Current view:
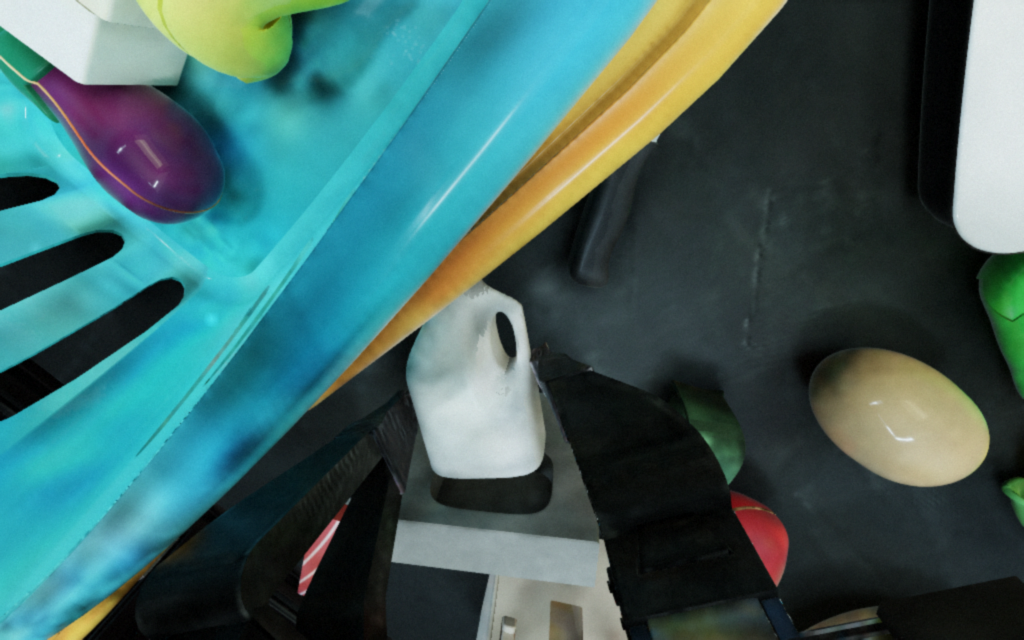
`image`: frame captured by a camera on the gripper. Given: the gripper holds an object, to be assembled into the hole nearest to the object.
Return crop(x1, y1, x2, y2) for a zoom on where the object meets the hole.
crop(290, 200, 630, 540)
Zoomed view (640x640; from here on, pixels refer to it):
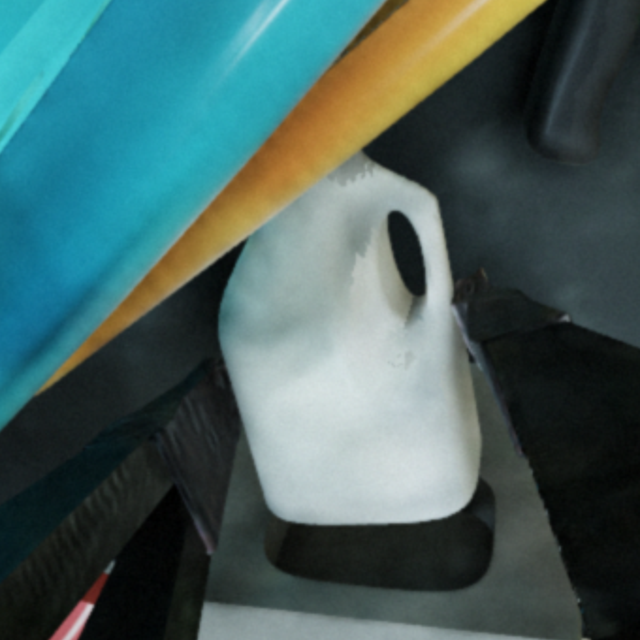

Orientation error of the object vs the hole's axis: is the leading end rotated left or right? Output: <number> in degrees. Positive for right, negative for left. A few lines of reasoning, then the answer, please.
Leading end at (377, 475)
50 mm back along its center line: (326, 247)
If it were straight, that would be at (366, 253)
The difference has a component of 39.5 px left
At about 5.84 px/mm, that's 39.5 / 5.84 = 6.8 mm
Its rear end leans asin(6.8 / 50) = 8° that way, so its leading end points right
Answer: 8

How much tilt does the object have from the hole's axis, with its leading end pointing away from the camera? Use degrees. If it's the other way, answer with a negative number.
-5

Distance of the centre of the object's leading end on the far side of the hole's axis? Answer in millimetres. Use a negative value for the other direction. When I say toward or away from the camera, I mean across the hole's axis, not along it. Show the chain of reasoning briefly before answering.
Leading end at (377, 475), hole at (382, 519)
Gap along the axis ≈ 6.3 mm
Pushed straight in, it lands at (378, 498)
Its miss has a component of 20.4 px farther from the camera
Scale that way ≈ 3.84 px/mm
Offset = 20.4 / 3.84 = 5.3 mm
Answer: 5.3

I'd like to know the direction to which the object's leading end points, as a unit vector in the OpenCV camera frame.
[0.16, 0.91, 0.38]

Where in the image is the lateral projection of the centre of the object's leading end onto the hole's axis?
(381, 495)
